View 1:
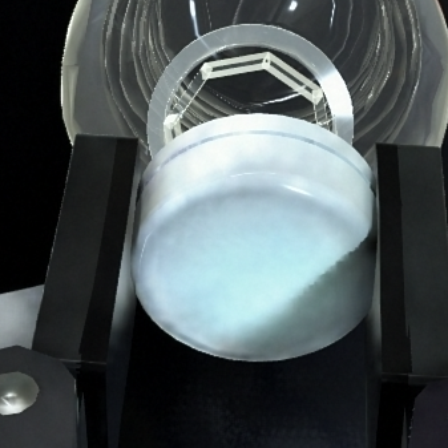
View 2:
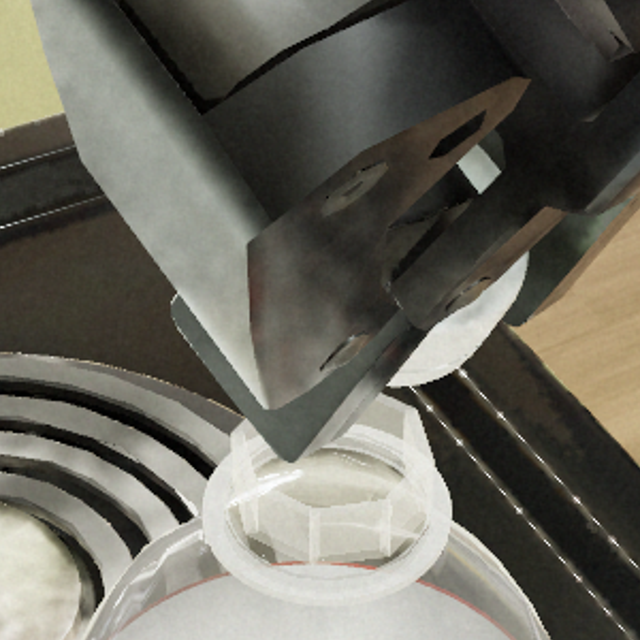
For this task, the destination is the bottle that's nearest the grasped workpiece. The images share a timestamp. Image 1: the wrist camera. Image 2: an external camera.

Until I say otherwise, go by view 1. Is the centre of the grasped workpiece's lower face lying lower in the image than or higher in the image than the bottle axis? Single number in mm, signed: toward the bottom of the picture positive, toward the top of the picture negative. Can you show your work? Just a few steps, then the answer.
Leading end at [257, 210], bottle at [248, 143]
Gap along the axis ≈ 26.5 mm
Pushed straight on, it lands at [265, 164]
Its miss has a component of 21.2 px toward the bottom of the picture
Scale that way ≈ 7.4 px/mm
Offset = 21.2 / 7.4 = 2.9 mm
Answer: 2.9

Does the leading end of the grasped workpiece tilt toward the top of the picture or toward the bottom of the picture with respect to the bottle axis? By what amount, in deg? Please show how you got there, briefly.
Leading end at [257, 210]
10 mm back along its center line: [253, 268]
If it were straight, that would be at [254, 231]
The difference has a component of 39.2 px toward the bottom of the picture
At about 8.98 px/mm, that's 39.2 / 8.98 = 4.4 mm
Its tail end leans asin(4.4 / 10) = 26° that way, so its leading end points toward the top of the picture
Answer: Up, 26°

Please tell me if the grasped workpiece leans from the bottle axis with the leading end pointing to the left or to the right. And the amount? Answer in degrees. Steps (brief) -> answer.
Leading end at [257, 210]
10 mm back along its center line: [253, 268]
If it were straight, that would be at [254, 231]
The difference has a component of 1.1 px to the left
At about 9.26 px/mm, that's 1.1 / 9.26 = 0.1 mm
Its tail end leans asin(0.1 / 10) = 1° that way, so its leading end points to the right
Answer: Right, 1°

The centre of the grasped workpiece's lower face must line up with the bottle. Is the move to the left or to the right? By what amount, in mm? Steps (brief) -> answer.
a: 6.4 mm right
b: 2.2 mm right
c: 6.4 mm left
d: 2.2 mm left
Leading end at [257, 210], bottle at [248, 143]
Gap along the axis ≈ 26.5 mm
Pushed straight on, it lands at [265, 164]
Its miss has a component of 16.4 px to the right
Scale that way ≈ 7.53 px/mm
Offset = 16.4 / 7.53 = 2.2 mm
Answer: d
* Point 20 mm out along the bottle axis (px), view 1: [241, 173]
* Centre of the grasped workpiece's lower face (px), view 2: [372, 269]
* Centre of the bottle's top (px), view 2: [333, 446]
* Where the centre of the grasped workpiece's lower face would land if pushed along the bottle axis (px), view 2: [365, 448]

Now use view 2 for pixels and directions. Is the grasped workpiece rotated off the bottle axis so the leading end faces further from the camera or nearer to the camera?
Further
